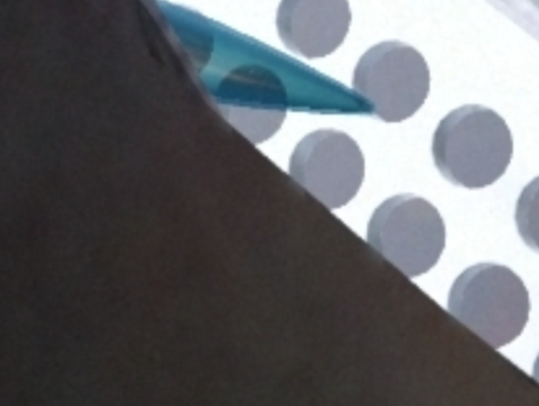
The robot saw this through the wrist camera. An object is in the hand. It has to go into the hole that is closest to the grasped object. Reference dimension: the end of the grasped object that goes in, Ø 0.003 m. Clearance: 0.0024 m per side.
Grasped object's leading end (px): (368, 108)
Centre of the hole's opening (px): (391, 81)
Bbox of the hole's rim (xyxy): [353, 41, 429, 122]
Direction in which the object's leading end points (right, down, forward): [0.37, 0.13, 0.92]
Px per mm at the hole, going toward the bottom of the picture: 10.4
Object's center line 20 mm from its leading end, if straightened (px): (284, 82)
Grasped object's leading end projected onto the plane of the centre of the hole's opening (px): (377, 110)
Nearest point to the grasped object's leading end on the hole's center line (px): (382, 78)
